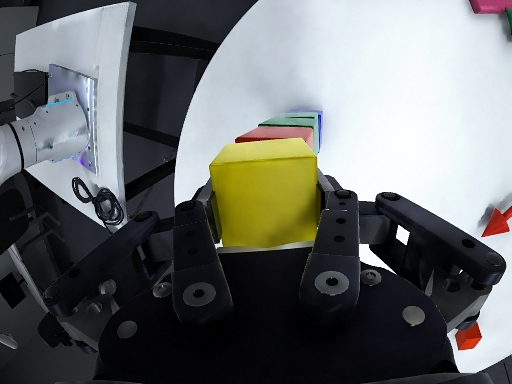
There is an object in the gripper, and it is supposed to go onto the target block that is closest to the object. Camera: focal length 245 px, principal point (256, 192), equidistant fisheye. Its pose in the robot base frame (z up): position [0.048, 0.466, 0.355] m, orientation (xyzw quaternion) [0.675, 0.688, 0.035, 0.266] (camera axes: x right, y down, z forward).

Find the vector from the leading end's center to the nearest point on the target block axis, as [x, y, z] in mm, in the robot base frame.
[0.2, -0.6, 0.0]
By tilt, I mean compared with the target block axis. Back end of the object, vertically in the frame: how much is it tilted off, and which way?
3.0°, up
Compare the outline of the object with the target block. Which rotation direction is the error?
Counterclockwise
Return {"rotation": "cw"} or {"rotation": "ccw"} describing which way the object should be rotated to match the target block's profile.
{"rotation": "cw"}
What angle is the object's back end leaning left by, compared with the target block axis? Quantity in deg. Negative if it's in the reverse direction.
-17.0
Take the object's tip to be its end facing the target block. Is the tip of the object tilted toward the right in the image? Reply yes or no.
no
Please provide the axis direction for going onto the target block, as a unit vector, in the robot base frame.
[0.00, 0.00, -1.00]
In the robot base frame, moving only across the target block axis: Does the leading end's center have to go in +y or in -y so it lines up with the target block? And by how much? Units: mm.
0.6 mm -y
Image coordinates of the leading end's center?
(266, 177)
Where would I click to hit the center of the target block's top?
(269, 172)
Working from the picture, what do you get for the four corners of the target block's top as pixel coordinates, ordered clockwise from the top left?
(233, 137), (305, 139), (304, 207), (239, 200)
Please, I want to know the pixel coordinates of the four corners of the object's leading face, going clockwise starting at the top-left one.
(224, 144), (302, 137), (305, 207), (234, 213)
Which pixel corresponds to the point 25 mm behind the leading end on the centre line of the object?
(267, 191)
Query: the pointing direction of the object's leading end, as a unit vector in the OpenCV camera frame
[0.03, -0.38, 0.92]
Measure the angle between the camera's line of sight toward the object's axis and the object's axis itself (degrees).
19.0
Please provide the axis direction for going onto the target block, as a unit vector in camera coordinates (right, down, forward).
[0.32, -0.41, 0.86]
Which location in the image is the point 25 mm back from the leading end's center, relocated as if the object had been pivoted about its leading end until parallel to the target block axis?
(254, 192)
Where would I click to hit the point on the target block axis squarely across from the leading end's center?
(265, 177)
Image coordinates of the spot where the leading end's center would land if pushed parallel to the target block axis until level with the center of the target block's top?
(270, 172)
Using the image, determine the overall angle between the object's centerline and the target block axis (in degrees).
17.3
